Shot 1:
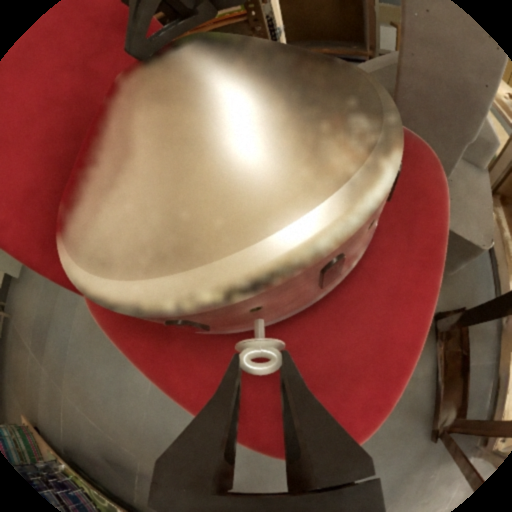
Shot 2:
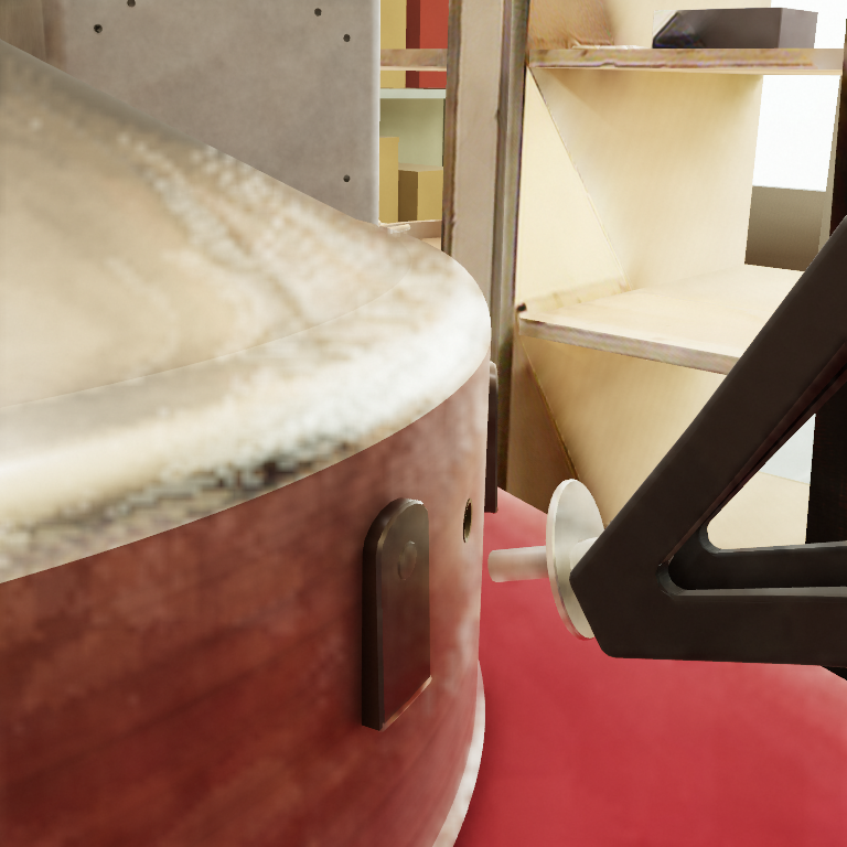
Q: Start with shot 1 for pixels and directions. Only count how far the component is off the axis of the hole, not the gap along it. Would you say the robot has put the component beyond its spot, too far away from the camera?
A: Yes

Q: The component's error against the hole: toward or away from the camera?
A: Away

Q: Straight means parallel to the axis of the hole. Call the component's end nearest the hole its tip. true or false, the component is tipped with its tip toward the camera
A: false

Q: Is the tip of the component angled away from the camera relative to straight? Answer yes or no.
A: yes

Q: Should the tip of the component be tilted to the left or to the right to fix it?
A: The tip should be tilted to the left.
